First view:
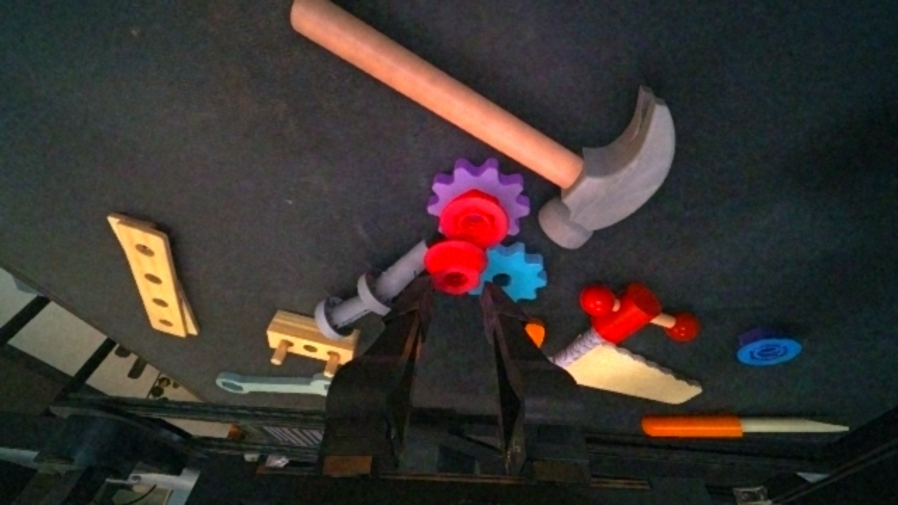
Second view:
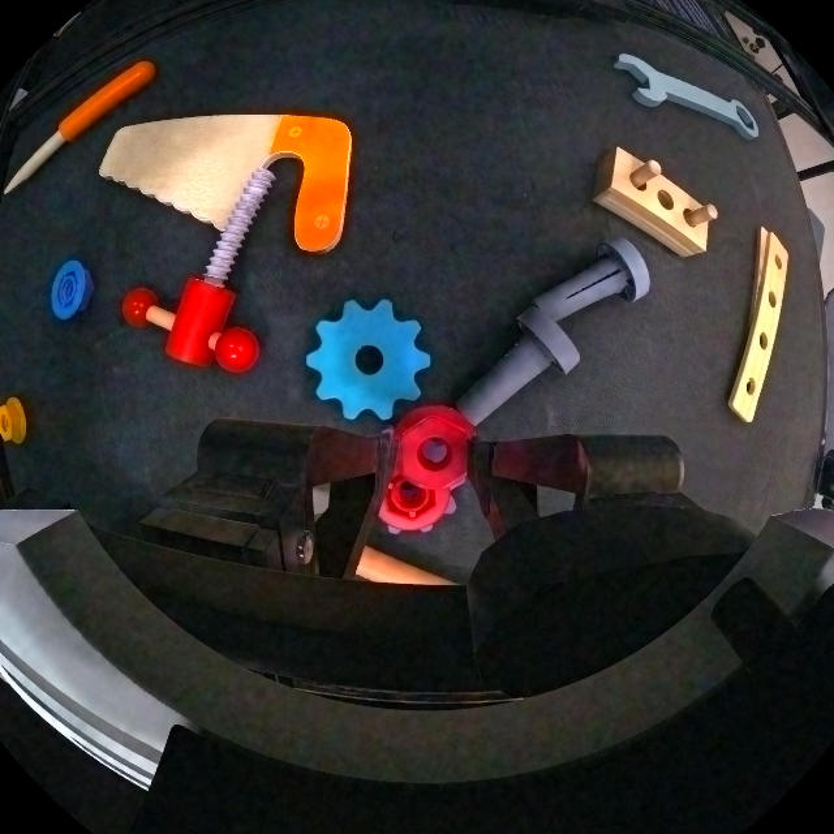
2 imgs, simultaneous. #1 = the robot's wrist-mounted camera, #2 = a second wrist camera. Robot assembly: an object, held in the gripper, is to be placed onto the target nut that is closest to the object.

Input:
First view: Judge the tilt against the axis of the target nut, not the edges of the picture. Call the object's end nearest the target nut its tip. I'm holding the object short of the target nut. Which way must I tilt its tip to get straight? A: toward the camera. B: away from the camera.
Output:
B
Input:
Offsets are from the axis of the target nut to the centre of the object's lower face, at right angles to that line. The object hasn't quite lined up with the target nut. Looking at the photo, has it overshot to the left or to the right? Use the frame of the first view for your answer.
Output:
It has overshot to the left.
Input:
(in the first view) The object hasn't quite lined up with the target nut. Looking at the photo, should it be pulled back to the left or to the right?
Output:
It should be pulled back to the right.
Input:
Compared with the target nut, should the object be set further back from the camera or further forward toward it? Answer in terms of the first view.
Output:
Further forward
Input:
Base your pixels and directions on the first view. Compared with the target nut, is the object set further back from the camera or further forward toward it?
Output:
Further back
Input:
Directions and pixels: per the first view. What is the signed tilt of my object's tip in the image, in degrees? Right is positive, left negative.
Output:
-6°
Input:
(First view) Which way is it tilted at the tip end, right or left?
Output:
left
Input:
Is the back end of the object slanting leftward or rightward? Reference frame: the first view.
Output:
It slants rightward.
